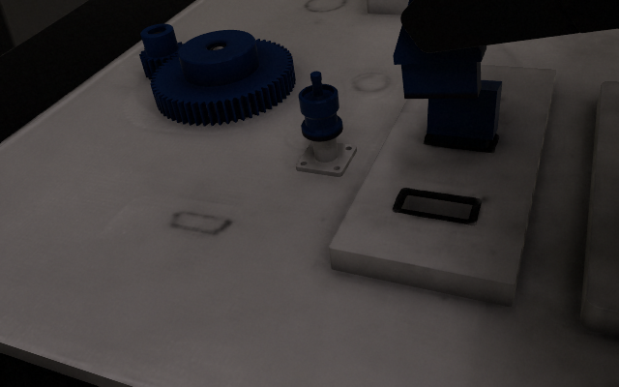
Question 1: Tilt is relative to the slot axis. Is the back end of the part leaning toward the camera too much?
No

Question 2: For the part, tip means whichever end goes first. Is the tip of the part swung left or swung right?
It's swung right.

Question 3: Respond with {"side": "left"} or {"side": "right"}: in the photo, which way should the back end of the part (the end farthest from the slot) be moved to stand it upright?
{"side": "right"}

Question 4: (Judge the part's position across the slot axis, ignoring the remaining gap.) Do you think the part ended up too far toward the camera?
No

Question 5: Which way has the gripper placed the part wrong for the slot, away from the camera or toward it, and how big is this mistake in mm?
Away from the camera, 2.5 mm.

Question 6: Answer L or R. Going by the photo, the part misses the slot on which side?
R

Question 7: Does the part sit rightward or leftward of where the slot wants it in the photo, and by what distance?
Rightward, 0.9 mm

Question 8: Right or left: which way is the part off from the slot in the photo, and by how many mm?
Right, 0.9 mm
